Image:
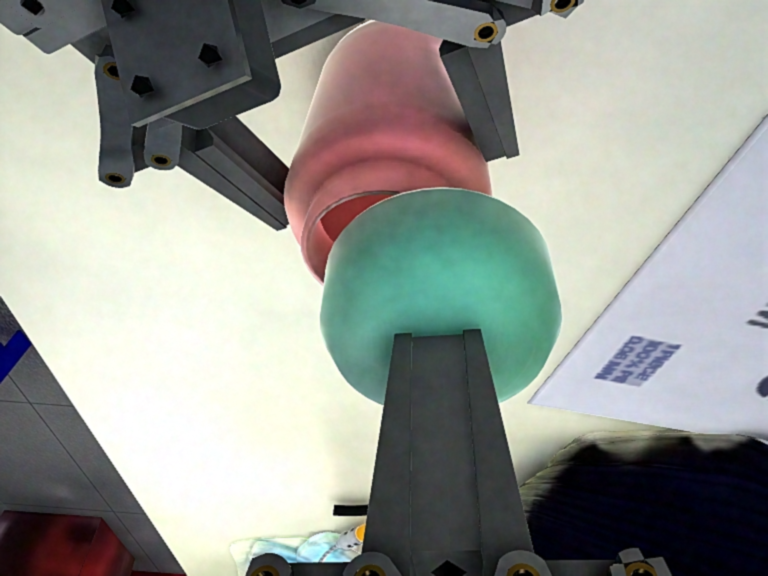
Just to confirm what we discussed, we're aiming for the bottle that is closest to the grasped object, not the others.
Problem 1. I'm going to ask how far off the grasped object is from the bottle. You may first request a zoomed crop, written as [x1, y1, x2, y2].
[200, 0, 650, 450]
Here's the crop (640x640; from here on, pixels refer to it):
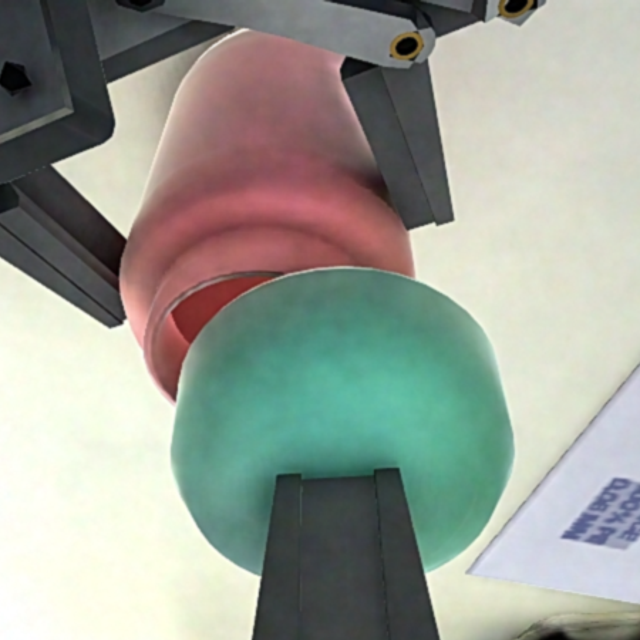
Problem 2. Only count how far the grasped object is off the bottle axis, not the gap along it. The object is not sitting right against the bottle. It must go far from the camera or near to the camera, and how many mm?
Near to the camera, by 2.1 mm.
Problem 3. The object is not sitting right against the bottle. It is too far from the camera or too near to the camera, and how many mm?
Too far from the camera, by 2.1 mm.
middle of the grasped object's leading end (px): (336, 392)
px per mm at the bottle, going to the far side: 3.1
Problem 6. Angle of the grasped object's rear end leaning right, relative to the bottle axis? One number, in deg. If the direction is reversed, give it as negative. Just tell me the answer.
1
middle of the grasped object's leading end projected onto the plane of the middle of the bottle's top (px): (335, 369)
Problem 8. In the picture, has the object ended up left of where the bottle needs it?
No
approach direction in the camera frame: [0.06, -0.72, 0.70]
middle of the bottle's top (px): (260, 361)
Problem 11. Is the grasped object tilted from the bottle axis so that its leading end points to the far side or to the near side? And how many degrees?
far side, 4 degrees
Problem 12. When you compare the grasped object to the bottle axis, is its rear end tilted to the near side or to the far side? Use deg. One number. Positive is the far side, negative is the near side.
-4
